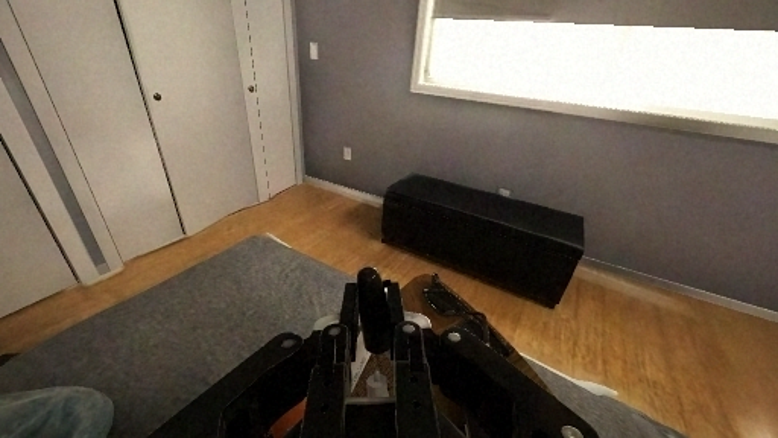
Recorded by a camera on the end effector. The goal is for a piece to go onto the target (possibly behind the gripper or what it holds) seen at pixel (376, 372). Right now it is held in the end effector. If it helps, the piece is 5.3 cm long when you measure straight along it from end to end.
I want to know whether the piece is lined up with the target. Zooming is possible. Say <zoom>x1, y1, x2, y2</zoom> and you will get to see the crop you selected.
<zoom>290, 260, 450, 420</zoom>
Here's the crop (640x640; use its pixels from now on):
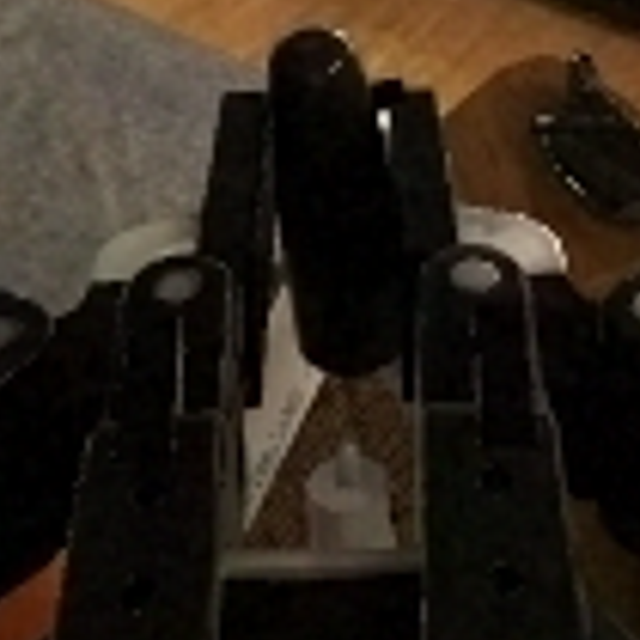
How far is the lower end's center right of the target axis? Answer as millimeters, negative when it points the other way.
1.4
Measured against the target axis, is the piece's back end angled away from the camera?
Yes
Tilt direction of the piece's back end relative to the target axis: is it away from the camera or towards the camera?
Away
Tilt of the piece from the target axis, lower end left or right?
Right
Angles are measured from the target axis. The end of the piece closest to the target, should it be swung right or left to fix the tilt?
It should be swung left.
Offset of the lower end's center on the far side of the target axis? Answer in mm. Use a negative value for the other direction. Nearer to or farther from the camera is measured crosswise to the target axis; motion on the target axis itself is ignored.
-7.8
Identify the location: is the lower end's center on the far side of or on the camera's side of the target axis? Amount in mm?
Camera's side, 7.8 mm
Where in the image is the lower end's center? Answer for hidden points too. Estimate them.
[356, 328]
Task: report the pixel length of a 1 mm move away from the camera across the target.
5.3
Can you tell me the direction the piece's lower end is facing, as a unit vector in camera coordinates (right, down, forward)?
[0.11, 0.91, 0.40]
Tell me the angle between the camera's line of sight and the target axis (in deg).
34.8 degrees
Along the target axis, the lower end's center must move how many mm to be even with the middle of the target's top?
40.1 mm
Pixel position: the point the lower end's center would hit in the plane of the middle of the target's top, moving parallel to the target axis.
[353, 492]
